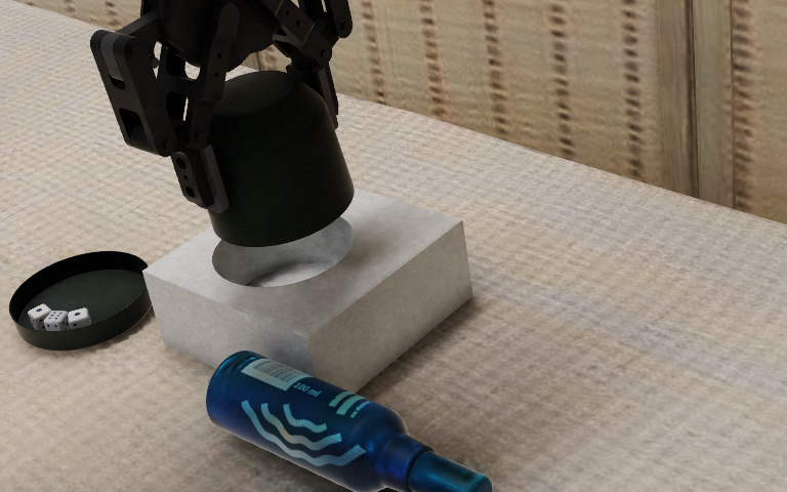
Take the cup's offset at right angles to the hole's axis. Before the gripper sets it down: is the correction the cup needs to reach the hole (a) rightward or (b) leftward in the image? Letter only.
b

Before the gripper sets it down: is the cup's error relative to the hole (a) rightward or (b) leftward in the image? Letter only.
a

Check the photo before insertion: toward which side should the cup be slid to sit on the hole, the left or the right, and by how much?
The left, 4.7 mm

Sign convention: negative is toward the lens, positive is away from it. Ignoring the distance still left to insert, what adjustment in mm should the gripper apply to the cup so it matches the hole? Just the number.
9.8

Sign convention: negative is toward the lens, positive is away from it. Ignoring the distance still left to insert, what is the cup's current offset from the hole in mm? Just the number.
-9.8

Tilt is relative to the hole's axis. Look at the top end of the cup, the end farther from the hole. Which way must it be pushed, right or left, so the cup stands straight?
Right

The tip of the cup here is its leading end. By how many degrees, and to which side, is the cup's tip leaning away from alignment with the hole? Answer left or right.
4 degrees, right

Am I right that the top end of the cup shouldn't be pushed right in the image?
No
